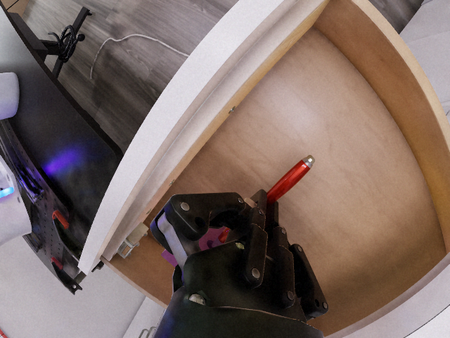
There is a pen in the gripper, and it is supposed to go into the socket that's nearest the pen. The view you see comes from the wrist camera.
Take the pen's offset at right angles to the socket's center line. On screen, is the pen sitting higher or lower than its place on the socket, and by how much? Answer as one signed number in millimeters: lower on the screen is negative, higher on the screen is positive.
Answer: -1.7 mm
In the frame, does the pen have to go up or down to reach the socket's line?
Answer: It has to go up in the frame.
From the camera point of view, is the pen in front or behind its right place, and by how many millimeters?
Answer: In front, 3.3 mm
